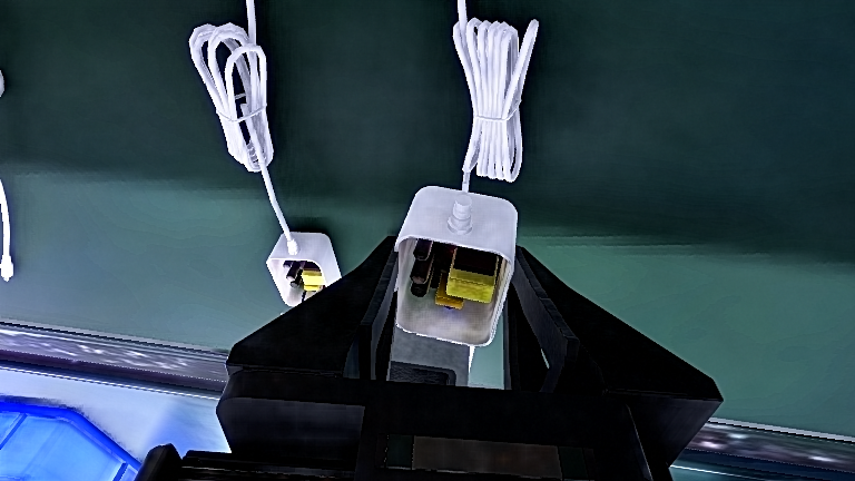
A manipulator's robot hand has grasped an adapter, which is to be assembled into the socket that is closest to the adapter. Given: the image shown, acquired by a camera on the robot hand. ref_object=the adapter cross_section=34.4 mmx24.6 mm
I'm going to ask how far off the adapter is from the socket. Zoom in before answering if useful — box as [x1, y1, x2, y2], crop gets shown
[220, 0, 640, 420]
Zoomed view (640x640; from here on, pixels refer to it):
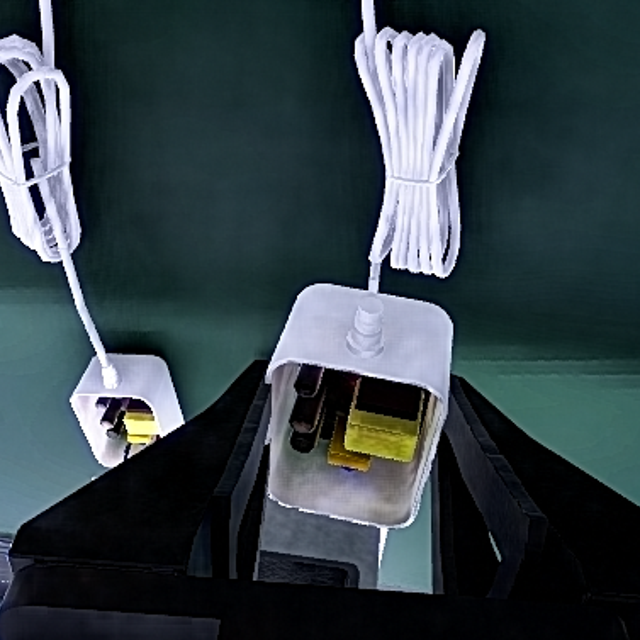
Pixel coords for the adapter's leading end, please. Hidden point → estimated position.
(345, 476)
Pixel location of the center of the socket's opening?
(288, 600)
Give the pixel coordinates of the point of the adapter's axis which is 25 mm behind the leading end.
(356, 407)
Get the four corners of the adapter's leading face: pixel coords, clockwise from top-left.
(298, 426), (410, 449), (398, 532), (274, 505)
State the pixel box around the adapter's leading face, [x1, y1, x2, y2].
[274, 426, 410, 532]
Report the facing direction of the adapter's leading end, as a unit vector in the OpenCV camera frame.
[-0.07, 0.70, 0.71]
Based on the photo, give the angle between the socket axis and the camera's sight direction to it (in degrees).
28
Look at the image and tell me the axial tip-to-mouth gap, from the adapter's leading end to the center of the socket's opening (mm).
63.4
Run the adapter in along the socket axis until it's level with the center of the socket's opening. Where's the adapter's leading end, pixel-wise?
(323, 606)
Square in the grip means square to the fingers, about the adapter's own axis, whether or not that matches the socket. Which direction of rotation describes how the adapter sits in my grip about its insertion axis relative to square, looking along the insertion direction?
Clockwise
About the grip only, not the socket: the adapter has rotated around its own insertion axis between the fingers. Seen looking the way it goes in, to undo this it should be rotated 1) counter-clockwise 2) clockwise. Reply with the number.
1
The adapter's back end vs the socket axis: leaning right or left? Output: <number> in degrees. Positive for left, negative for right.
0
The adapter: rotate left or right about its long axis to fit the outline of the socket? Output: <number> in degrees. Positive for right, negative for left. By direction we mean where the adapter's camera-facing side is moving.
5
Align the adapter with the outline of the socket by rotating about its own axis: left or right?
Right
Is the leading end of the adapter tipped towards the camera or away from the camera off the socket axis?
Away
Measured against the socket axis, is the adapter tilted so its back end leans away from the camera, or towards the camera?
Towards
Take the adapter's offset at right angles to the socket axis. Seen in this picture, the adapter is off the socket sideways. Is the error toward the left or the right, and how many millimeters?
Toward the right, 10.6 mm
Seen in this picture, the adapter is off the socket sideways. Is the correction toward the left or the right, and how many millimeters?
Toward the left, 10.6 mm
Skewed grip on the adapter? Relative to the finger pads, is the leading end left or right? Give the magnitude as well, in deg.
0 deg
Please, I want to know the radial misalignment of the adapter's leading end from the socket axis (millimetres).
10.6
